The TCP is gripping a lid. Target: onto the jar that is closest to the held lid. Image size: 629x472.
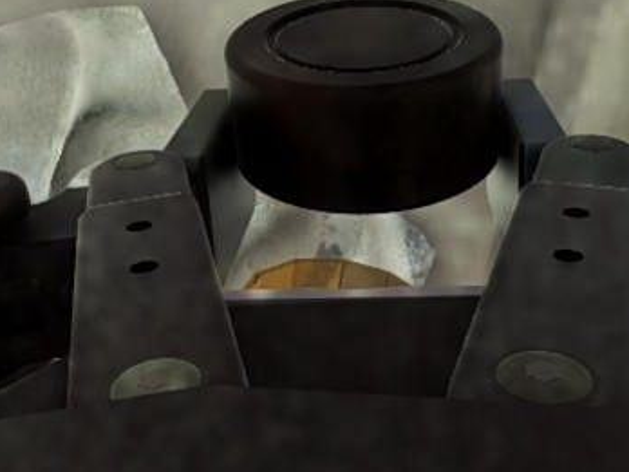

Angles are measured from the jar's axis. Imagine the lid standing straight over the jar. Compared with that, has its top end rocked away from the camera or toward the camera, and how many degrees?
Toward the camera, 4 degrees.

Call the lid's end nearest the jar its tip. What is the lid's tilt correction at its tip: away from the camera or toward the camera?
The tip needs 4° toward the camera.

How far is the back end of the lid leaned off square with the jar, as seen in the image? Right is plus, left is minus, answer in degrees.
-10°

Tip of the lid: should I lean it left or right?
Left.
